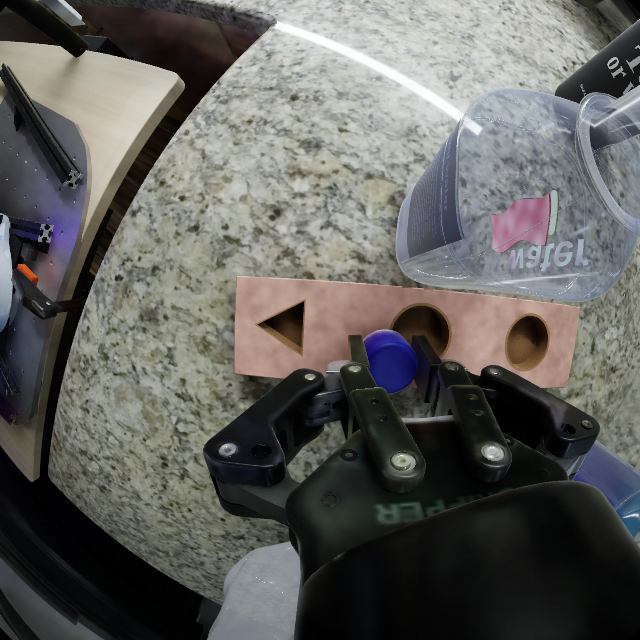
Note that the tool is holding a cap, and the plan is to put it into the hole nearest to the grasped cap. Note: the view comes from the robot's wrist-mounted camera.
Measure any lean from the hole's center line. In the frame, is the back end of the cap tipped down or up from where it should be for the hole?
down

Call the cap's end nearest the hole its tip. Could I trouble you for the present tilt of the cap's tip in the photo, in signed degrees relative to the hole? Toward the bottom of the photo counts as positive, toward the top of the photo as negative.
-7°

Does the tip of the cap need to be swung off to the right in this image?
Yes.

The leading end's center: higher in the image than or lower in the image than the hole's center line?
lower

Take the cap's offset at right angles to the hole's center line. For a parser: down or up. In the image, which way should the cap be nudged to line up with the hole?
up

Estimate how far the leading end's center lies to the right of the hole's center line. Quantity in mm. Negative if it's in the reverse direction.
-23
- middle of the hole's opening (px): (420, 336)
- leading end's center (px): (383, 355)
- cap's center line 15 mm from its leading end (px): (388, 365)
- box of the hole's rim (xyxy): [391, 305, 448, 365]
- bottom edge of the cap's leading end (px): (381, 379)
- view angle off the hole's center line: 19°
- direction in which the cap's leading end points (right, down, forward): [0.01, -0.25, 0.97]
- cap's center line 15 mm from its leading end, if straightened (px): (387, 361)
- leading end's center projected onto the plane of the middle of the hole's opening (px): (382, 353)
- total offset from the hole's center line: 25 mm
